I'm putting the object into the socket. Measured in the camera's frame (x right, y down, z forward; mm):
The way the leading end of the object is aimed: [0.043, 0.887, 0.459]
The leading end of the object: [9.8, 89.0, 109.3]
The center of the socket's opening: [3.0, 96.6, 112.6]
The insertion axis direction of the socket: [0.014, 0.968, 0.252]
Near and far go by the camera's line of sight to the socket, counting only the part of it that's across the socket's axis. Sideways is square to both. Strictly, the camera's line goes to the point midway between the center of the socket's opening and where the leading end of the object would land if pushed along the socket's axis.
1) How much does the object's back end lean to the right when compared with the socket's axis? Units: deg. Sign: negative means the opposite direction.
-1.0
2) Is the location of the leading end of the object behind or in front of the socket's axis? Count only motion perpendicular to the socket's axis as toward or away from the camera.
In front
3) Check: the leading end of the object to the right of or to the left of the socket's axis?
Right
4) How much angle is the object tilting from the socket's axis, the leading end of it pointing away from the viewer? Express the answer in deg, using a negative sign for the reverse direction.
12.8
